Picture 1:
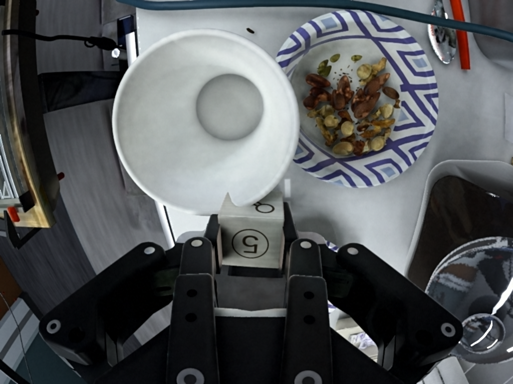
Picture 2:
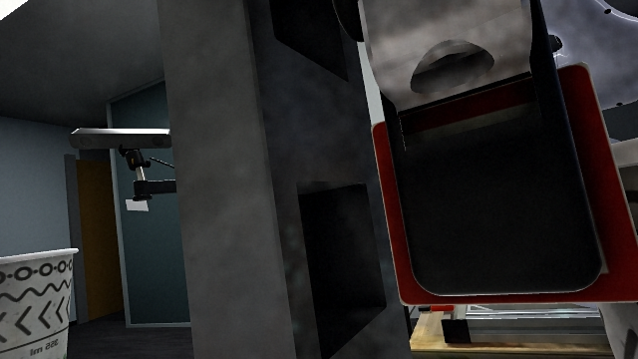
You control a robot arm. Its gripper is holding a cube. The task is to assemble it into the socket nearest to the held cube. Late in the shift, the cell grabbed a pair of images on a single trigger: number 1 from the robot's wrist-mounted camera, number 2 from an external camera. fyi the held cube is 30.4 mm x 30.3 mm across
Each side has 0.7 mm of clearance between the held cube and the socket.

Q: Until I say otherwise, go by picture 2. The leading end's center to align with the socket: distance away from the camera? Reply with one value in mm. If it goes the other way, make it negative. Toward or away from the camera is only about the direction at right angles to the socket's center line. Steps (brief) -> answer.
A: Picture 2: leading end at (408, 210), socket at (348, 254)
Picture 1: leading end at (252, 249), socket at (255, 259)
Let g be the gap along the axis, d the offset away from picture 2's camera, and s the offset downward in picture 2
s ≈ -7.5 mm
In picture 2 it looks 13.0 mm out along the axis: 0.89 g + 0.46 d + 0.03 s = 13.0
In picture 1 it looks -2.4 mm across the axis (right is positive): -1.0 d + 0.05 s = -2.4
Solving: g = 13.8 mm, d = 2.0 mm
=> -2.0
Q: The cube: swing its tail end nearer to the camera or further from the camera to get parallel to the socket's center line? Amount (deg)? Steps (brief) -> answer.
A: If it were straight, the cube would be seen about 73° from end-on
It's seen about 75° from end-on
Its tail end leans 75 - 73 = 2° further from the camera, so its leading end points nearer to the camera
=> Nearer, 2°
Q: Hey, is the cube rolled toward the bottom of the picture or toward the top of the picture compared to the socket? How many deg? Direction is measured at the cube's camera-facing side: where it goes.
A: Up, 3°
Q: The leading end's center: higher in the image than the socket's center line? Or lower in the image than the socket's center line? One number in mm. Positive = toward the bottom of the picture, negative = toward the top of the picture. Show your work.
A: Leading end at (408, 210), socket at (348, 254)
Gap along the axis ≈ 13.8 mm
Pushed straight in, it lands at (348, 219)
Its miss has a component of 34.7 px toward the top of the picture
Scale that way ≈ 4.62 px/mm
Offset = 34.7 / 4.62 = 7.5 mm
=> -7.5
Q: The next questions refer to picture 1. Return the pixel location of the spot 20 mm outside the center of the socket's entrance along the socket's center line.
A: (257, 233)
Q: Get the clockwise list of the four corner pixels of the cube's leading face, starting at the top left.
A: (229, 232), (278, 235), (279, 269), (220, 265)
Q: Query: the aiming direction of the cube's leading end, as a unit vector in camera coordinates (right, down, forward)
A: [-0.03, 0.90, 0.43]
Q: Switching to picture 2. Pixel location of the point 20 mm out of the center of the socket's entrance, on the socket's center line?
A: (444, 246)
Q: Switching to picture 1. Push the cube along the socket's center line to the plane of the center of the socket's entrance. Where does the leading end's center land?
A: (251, 267)
